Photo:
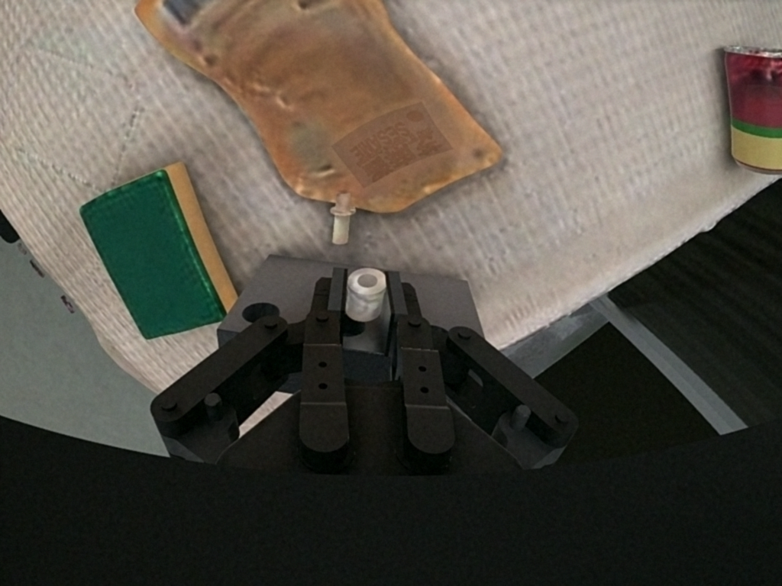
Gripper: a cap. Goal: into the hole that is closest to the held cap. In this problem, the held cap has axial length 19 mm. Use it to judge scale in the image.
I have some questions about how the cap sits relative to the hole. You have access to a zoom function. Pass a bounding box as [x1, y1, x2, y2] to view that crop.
[320, 260, 430, 370]
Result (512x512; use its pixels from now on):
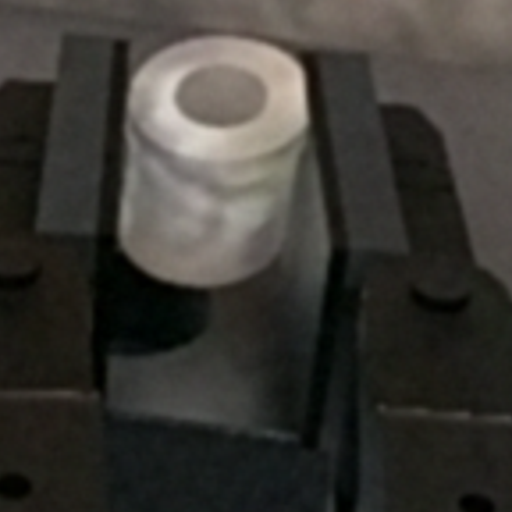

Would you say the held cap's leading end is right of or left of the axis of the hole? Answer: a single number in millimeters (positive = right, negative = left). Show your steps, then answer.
Leading end at (196, 238), hole at (122, 301)
Gap along the axis ≈ 6.2 mm
Pushed straight in, it lands at (190, 289)
Its miss has a component of 67.0 px right
Scale that way ≈ 9.93 px/mm
Offset = 67.0 / 9.93 = 6.7 mm
Answer: 6.7

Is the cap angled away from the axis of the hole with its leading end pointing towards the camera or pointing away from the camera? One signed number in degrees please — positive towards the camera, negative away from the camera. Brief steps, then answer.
If it were straight, the cap would be seen about 58° from end-on
It's seen about 48° from end-on
Its rear end leans 58 - 48 = 10° towards the camera, so its leading end points away from the camera
Answer: -10

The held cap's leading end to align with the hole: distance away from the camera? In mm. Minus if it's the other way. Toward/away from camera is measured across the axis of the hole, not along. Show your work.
Leading end at (196, 238), hole at (122, 301)
Gap along the axis ≈ 6.2 mm
Pushed straight in, it lands at (190, 289)
Its miss has a component of 18.8 px away from the camera
Scale that way ≈ 5.48 px/mm
Offset = 18.8 / 5.48 = 3.4 mm
Answer: -3.4

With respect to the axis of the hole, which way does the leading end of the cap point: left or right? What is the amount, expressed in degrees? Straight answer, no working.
Left, 1°

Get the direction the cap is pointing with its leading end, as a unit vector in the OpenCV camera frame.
[-0.16, 0.76, 0.63]

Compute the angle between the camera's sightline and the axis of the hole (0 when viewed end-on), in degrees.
56°

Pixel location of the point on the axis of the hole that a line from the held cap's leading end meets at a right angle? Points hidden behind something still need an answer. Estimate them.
(127, 248)

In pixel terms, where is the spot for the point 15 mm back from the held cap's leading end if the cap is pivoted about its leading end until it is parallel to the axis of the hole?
(212, 105)
